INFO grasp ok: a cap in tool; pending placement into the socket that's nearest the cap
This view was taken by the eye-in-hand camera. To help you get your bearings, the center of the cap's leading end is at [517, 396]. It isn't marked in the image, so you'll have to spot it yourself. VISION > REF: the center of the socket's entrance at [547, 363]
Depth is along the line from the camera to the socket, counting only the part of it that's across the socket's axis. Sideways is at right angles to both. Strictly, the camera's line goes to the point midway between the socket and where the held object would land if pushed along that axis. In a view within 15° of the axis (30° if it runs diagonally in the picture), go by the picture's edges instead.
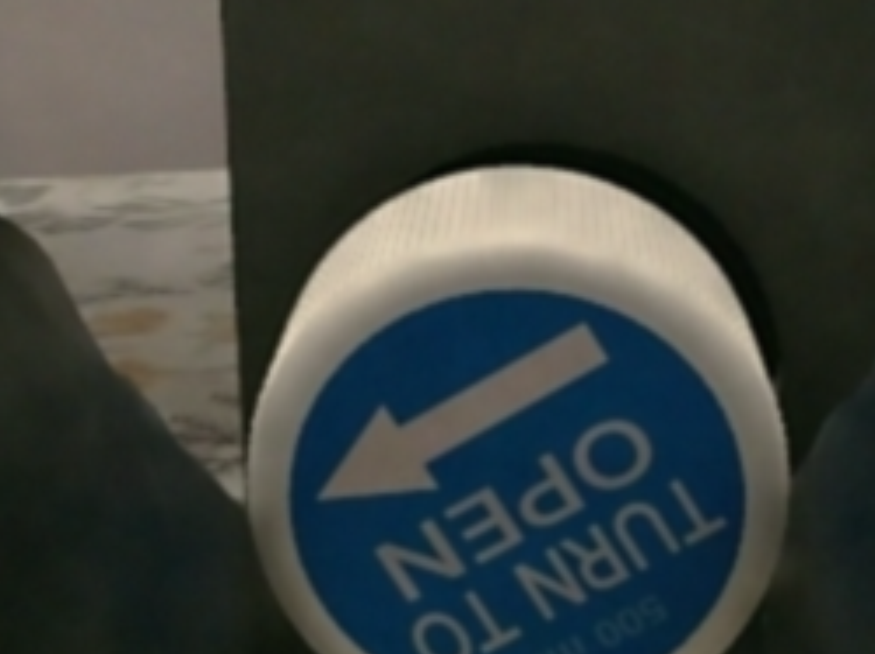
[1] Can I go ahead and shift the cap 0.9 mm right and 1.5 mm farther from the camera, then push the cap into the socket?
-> Not yet. Tilt the cap's back end 9° left and 5° farther from the camera, pivoting on its leading end. Then make that move, and slide it straight in.
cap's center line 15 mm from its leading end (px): [516, 501]
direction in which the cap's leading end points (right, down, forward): [0.04, -0.25, 0.97]
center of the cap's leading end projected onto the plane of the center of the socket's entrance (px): [543, 339]
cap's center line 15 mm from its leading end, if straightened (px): [469, 503]
